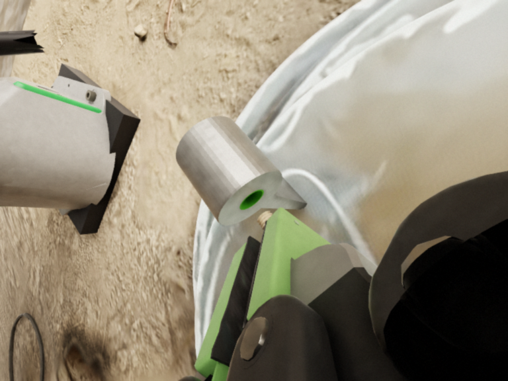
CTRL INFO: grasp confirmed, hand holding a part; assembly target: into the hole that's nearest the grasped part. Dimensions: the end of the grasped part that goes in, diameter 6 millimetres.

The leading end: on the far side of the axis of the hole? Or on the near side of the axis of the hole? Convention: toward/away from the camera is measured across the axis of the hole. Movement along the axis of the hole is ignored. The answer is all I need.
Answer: Far side
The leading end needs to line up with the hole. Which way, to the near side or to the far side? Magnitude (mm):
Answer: Near side, 4.3 mm
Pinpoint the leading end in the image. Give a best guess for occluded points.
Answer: (263, 215)
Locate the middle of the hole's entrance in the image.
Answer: (251, 199)
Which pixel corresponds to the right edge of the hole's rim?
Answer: (262, 191)
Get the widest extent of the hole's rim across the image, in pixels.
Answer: 26 px
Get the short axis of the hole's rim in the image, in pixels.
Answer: 9 px
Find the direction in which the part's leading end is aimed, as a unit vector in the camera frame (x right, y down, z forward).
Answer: [-0.57, -0.70, 0.43]
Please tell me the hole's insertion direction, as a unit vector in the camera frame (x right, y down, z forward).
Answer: [-0.59, -0.71, 0.38]
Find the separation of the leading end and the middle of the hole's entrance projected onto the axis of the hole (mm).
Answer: 5.4 mm
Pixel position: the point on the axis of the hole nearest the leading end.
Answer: (261, 212)
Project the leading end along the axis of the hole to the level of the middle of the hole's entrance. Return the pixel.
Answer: (254, 203)
